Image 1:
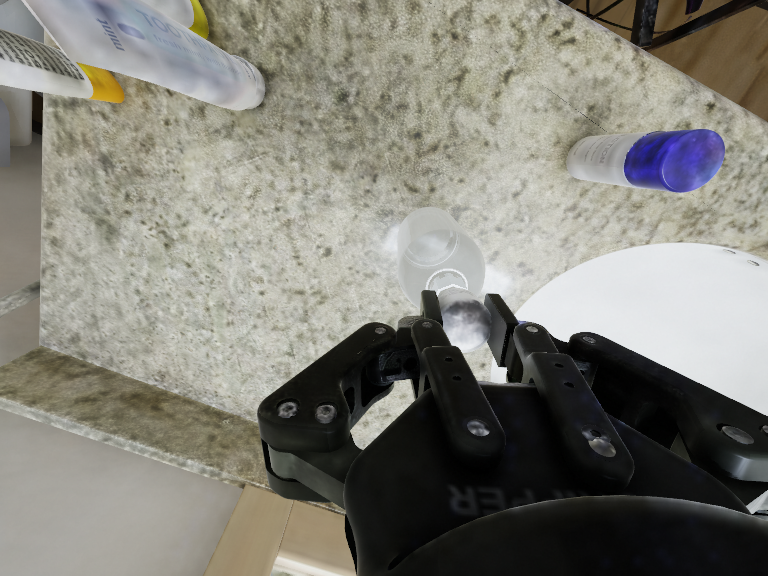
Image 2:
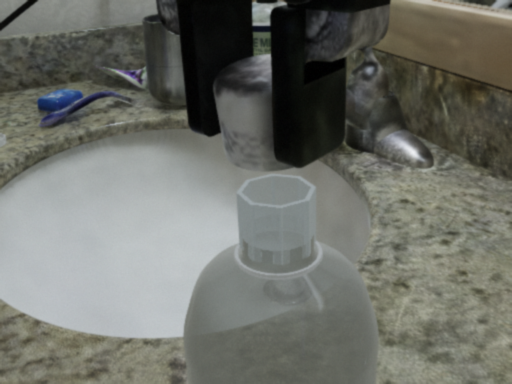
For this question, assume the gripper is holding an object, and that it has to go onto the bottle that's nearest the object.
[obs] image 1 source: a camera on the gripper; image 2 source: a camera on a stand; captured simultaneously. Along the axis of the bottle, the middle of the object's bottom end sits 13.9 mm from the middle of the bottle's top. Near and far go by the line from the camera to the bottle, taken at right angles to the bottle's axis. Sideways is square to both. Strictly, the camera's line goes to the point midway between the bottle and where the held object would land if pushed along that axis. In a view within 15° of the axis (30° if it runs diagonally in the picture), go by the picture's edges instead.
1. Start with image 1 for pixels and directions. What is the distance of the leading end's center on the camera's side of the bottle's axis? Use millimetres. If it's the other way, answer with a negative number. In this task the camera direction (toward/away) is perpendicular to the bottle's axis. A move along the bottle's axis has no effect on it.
0
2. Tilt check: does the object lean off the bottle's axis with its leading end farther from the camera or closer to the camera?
farther
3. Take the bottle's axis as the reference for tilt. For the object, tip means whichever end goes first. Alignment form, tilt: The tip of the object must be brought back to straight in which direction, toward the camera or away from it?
The tip must be brought back 8.0° toward the camera.
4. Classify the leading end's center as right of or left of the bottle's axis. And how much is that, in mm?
0 mm
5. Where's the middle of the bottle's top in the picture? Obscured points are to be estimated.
(451, 302)
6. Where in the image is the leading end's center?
(456, 313)
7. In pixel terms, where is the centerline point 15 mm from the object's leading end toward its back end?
(461, 322)
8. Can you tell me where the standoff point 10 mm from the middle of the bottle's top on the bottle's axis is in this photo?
(454, 309)
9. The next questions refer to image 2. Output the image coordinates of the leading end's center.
(274, 144)
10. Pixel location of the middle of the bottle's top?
(276, 189)
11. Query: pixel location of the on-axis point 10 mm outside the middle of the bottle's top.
(275, 157)
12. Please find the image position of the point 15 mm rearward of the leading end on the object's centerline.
(268, 95)
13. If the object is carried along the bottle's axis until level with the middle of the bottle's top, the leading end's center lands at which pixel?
(276, 188)
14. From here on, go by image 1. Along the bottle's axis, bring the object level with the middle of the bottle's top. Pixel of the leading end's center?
(452, 302)
